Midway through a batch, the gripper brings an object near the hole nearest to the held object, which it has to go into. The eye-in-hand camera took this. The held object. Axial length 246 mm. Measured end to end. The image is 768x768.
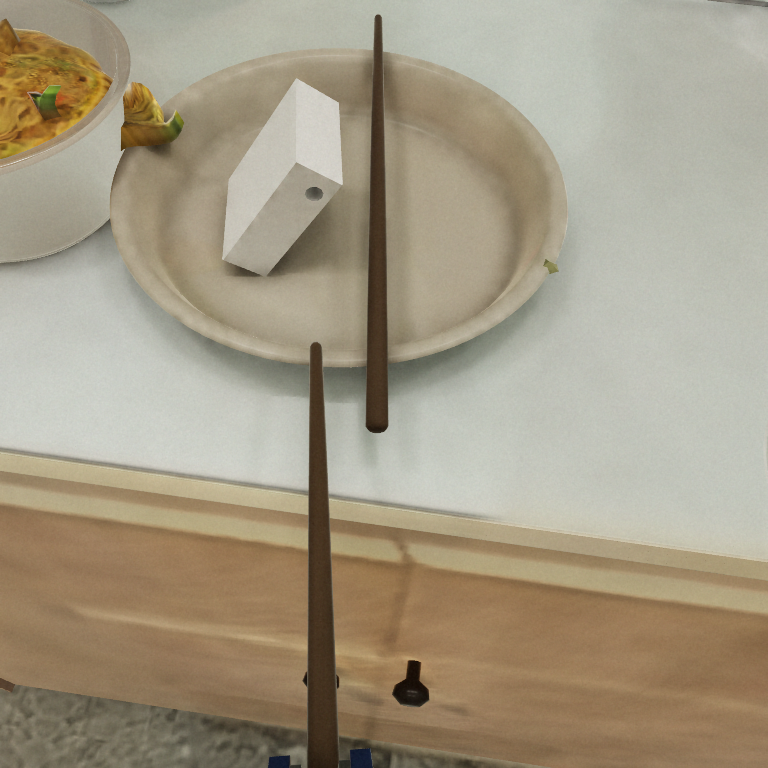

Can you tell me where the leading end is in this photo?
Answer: (315, 344)
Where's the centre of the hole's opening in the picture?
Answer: (314, 194)
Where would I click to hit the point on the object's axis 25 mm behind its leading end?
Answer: (316, 398)
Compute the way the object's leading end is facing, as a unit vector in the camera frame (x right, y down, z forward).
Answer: [-0.08, -0.71, 0.70]
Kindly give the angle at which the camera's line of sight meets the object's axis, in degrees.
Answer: 42
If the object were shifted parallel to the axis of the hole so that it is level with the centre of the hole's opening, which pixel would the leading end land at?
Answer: (313, 203)
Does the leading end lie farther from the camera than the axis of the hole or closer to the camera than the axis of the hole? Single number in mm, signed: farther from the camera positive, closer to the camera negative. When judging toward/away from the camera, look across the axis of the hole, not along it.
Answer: 4.8
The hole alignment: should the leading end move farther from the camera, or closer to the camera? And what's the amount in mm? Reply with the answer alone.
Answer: 4.8 mm closer
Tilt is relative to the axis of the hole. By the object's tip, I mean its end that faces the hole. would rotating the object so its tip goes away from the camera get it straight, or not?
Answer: no
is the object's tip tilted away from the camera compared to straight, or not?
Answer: yes
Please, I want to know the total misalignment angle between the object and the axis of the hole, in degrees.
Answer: 12
